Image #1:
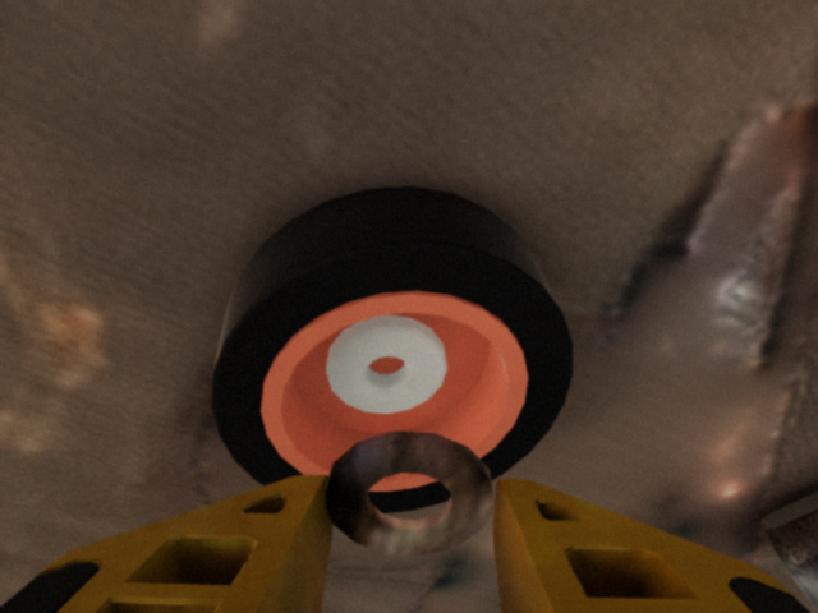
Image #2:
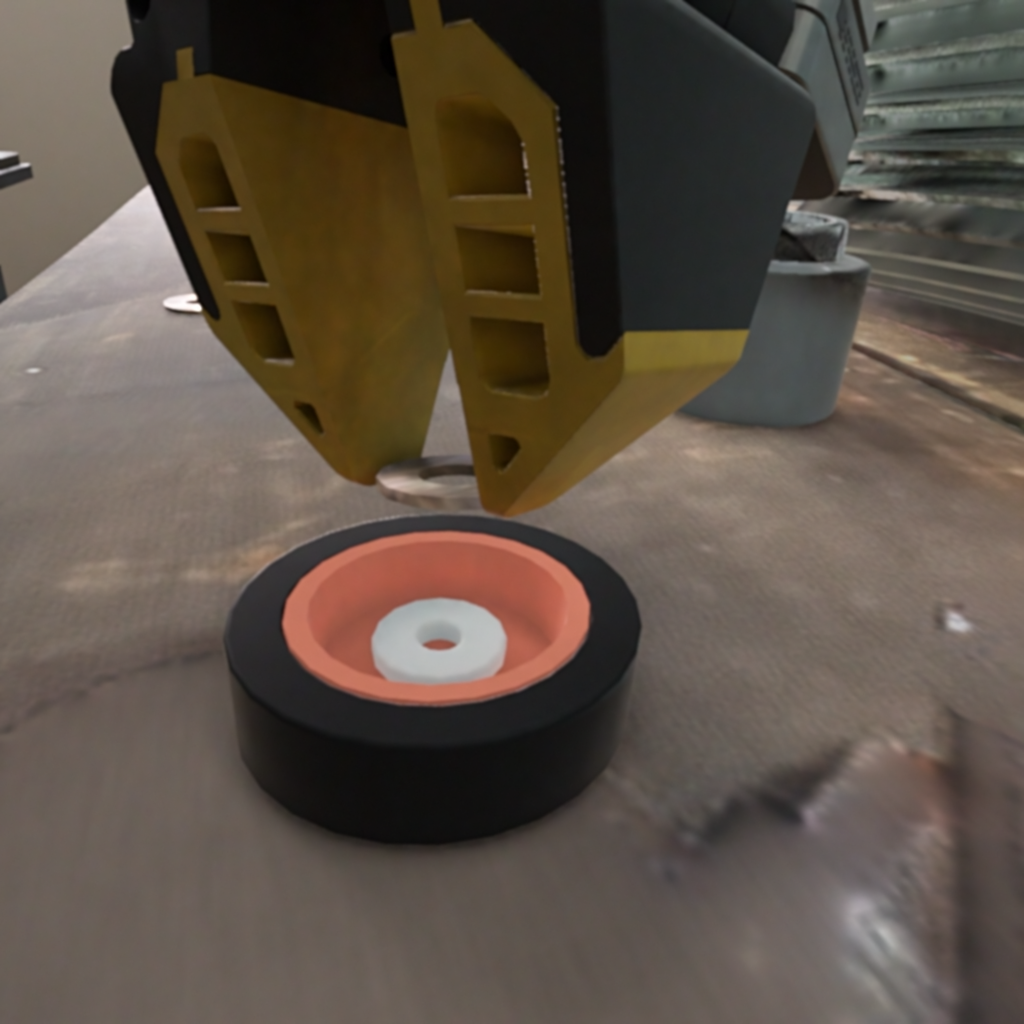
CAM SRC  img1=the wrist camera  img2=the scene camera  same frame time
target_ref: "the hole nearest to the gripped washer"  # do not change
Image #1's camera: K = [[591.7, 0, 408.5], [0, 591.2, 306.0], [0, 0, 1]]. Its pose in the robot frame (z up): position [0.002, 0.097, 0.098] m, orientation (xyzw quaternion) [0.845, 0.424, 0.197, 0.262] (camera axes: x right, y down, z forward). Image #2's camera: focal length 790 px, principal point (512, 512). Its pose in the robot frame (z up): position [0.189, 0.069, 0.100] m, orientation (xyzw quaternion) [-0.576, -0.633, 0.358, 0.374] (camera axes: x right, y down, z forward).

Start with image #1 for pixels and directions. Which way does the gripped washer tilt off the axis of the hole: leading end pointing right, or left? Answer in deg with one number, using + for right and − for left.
7
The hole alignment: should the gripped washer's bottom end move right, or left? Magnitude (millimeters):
1 mm left
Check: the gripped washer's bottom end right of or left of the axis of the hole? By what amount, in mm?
1 mm right
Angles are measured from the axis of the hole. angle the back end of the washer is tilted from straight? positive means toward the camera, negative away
+7°
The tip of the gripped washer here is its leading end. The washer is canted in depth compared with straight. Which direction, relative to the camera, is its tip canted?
Away from the camera
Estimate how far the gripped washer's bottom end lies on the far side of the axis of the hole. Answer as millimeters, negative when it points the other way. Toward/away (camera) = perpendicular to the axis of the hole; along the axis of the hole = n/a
-3
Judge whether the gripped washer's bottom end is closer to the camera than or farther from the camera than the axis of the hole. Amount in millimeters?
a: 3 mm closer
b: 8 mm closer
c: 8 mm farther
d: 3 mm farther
a
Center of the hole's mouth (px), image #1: (395, 406)
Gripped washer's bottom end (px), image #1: (409, 492)
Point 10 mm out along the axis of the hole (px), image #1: (400, 448)
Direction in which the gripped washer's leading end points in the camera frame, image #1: [0.02, -0.53, 0.85]
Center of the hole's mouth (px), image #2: (440, 602)
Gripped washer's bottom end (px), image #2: (458, 486)
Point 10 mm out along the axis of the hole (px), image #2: (441, 552)
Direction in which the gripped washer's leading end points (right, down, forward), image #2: [-0.02, 0.95, 0.31]
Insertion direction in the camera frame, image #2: [-0.06, 0.88, 0.46]
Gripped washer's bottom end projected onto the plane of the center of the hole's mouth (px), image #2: (454, 594)
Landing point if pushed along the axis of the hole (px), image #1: (396, 393)
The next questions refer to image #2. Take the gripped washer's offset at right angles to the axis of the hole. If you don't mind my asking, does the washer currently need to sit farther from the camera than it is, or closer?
closer
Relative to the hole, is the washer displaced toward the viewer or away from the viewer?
Away from the viewer
